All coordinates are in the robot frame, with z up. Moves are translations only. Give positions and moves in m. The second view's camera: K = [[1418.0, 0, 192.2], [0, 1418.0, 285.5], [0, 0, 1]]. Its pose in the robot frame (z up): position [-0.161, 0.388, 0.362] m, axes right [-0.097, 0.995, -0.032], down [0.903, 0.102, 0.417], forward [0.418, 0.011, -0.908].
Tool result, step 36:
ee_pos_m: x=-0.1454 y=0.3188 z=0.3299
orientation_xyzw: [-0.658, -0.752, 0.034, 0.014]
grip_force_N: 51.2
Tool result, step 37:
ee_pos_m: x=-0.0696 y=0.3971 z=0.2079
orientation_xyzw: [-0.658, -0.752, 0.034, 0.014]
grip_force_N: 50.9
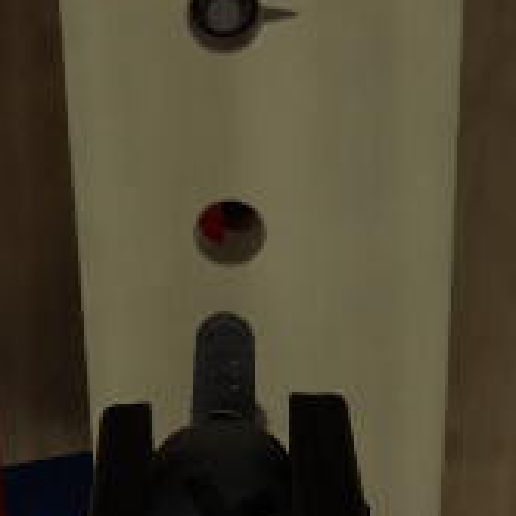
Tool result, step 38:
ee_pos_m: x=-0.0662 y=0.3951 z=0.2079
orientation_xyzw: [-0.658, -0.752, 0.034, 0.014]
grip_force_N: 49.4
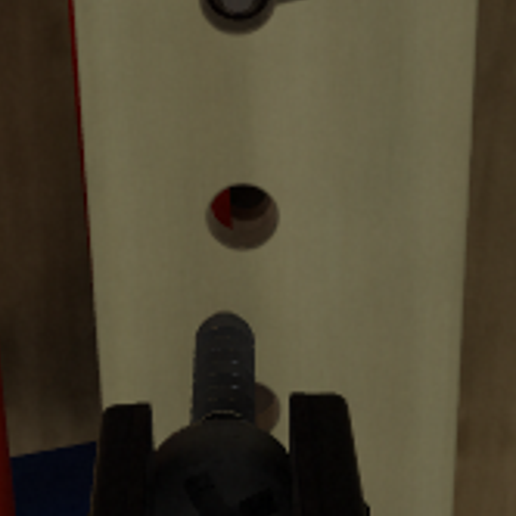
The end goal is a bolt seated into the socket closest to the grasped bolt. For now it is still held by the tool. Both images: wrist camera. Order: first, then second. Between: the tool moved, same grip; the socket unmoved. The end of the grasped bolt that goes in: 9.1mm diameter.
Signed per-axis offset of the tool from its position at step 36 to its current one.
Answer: x=0.0792 y=0.0763 z=-0.1220

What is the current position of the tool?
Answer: x=-0.0662 y=0.3951 z=0.2079

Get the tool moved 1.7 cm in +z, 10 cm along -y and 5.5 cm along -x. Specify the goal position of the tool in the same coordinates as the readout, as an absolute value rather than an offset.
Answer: x=-0.1212 y=0.2951 z=0.2249

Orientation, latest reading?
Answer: [-0.658, -0.752, 0.034, 0.014]
